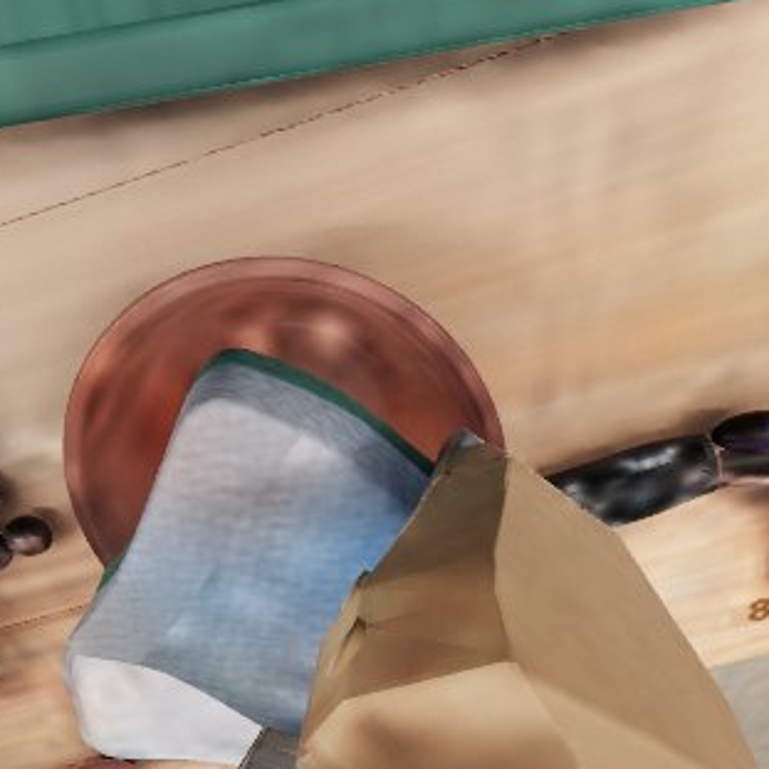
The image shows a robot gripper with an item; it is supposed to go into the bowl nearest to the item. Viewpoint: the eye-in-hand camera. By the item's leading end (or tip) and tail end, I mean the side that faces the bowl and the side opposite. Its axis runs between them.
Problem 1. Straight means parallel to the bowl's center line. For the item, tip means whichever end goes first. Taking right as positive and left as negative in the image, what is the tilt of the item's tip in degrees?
-2°
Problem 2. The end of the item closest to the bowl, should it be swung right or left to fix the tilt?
It should be swung right.
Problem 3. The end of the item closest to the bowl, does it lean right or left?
It leans left.
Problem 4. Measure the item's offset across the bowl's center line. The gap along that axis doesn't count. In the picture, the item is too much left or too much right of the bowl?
Too much right
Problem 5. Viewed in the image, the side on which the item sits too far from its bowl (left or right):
Right
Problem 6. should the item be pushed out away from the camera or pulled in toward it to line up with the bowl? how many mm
pushed out away from the camera, 19 mm
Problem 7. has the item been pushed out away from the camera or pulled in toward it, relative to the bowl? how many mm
pulled in toward the camera, 19 mm
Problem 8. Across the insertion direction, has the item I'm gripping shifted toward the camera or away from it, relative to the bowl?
It has shifted toward the camera.
